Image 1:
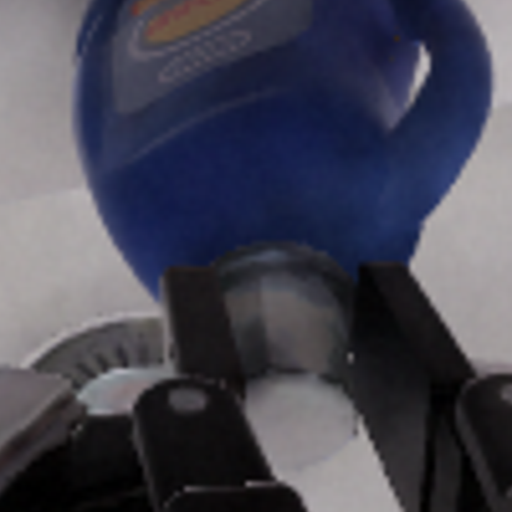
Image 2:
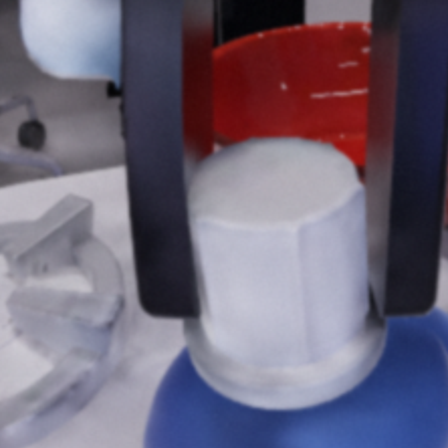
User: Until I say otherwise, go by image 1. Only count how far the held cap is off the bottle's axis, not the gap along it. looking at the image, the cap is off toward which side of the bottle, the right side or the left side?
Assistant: the left side

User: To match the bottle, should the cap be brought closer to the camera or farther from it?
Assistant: Closer

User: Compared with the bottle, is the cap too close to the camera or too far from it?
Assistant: Too far
